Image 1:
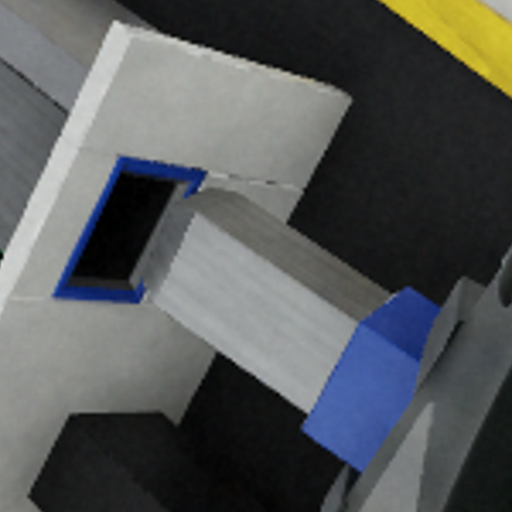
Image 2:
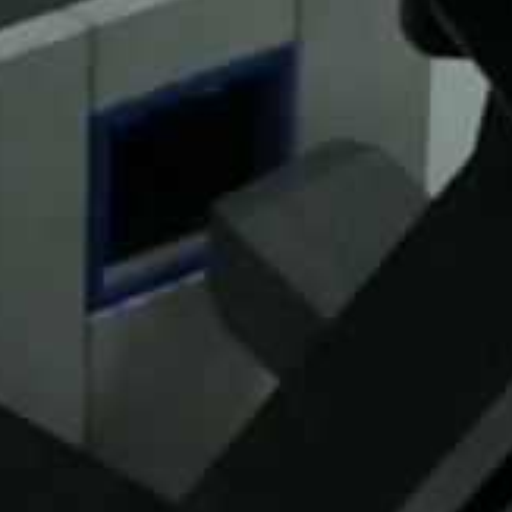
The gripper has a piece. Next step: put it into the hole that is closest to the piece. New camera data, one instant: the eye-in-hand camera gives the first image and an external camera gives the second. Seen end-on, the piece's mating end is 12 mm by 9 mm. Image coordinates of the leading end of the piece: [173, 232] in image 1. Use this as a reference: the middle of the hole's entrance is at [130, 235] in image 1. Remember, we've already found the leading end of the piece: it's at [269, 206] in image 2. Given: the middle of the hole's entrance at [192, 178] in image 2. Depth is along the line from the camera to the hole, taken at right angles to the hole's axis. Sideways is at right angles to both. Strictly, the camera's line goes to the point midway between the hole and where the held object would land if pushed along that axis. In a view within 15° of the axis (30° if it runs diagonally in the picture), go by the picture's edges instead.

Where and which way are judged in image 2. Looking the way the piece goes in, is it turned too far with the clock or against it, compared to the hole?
Against it
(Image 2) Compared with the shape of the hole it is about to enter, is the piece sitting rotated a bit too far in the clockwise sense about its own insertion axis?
No
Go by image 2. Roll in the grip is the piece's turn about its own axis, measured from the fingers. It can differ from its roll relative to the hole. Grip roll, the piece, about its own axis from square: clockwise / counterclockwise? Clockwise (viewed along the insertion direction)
Counterclockwise
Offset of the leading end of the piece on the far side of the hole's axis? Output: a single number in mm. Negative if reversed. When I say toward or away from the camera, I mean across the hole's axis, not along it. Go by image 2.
+3
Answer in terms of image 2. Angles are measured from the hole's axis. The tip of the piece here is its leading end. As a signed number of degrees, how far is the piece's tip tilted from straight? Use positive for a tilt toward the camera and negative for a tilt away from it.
+9°
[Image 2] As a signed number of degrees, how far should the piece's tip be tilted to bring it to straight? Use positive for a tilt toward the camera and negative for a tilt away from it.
-9°
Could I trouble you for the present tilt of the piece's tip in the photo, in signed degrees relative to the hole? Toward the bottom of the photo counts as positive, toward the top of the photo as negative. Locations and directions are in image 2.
-15°
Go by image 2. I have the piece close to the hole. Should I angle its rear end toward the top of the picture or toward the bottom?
Top
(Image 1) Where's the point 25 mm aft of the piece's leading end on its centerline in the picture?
[370, 368]
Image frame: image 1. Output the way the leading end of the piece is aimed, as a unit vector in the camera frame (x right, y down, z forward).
[-0.79, -0.55, 0.26]
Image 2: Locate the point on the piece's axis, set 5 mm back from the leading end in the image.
[320, 255]
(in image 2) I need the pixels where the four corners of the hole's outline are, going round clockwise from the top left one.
[111, 131], [275, 71], [270, 222], [109, 285]
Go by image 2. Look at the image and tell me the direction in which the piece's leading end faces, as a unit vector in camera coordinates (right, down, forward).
[-0.60, -0.62, 0.52]
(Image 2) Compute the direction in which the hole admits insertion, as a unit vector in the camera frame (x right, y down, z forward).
[-0.65, -0.36, 0.67]
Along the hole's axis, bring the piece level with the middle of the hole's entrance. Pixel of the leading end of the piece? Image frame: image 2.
[225, 183]
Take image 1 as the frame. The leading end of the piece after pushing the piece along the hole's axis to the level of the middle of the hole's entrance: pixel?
[150, 213]
